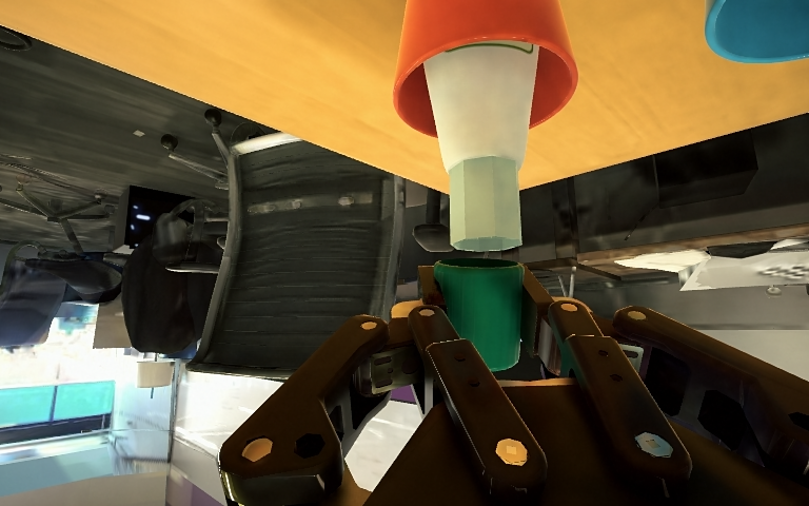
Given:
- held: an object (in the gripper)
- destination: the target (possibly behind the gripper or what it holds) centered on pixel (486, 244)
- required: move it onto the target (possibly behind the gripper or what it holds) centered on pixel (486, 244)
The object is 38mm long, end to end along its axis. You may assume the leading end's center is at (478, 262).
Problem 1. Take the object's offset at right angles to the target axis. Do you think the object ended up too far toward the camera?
Yes
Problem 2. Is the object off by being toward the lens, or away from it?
Toward the lens, 6 mm.
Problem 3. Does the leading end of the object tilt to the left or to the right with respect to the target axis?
Right
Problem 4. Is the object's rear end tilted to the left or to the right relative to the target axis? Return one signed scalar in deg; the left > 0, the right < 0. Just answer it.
3
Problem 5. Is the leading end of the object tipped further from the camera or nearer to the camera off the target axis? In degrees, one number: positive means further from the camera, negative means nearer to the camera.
-16
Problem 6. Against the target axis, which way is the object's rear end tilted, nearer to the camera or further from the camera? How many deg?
Further, 16 degrees
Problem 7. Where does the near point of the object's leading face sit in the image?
(476, 268)
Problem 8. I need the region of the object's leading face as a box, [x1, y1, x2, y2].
[434, 257, 524, 268]
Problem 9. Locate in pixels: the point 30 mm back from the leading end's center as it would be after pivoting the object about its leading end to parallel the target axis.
(481, 340)
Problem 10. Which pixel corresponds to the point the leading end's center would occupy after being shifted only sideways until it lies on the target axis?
(487, 264)
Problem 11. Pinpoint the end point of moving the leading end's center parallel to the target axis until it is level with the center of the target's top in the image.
(477, 242)
